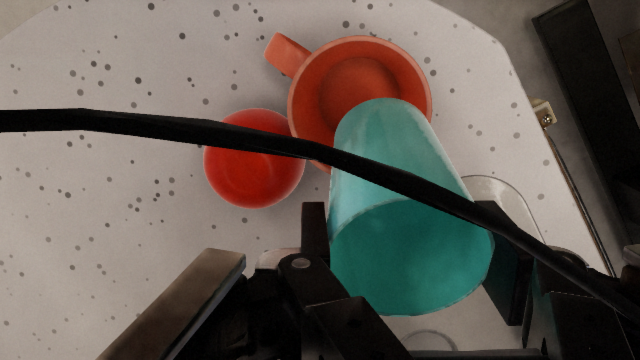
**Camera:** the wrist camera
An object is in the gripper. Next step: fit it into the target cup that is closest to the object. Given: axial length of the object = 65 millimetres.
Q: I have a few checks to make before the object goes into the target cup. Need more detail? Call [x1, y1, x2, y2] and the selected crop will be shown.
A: [180, 0, 540, 360]
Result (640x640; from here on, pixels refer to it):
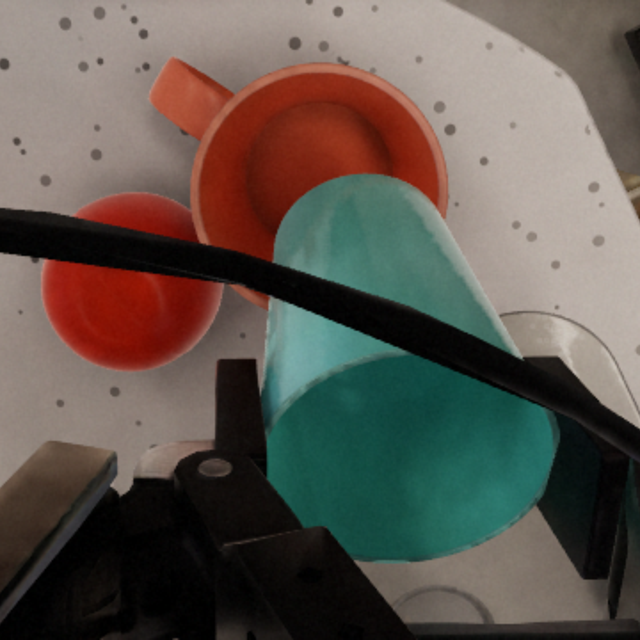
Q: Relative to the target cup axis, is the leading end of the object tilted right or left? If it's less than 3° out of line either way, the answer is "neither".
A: Left
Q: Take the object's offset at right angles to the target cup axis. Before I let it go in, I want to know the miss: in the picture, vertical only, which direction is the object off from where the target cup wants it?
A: Down
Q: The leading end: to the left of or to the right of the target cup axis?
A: Right
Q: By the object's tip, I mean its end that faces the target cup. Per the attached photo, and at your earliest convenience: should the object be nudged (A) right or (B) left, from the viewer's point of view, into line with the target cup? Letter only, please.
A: B
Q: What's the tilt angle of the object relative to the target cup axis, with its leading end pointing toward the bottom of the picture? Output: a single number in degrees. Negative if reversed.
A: -22.4
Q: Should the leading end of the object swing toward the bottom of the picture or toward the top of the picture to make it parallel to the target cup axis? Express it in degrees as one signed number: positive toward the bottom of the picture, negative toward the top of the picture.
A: 22.4
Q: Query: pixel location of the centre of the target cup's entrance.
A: (317, 196)
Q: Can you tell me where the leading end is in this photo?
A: (359, 247)
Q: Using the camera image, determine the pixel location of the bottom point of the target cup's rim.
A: (315, 313)
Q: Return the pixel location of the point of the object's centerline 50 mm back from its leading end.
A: (391, 403)
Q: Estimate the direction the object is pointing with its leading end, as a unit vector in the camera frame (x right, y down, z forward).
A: [-0.02, -0.60, 0.80]
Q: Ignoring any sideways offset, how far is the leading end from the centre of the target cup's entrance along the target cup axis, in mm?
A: Unclear from nearly end-on: about 0 to 15 mm. A side view would help.
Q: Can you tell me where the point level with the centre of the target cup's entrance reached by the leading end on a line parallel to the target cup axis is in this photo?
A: (357, 239)
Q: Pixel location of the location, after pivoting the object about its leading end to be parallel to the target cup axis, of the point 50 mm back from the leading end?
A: (369, 301)
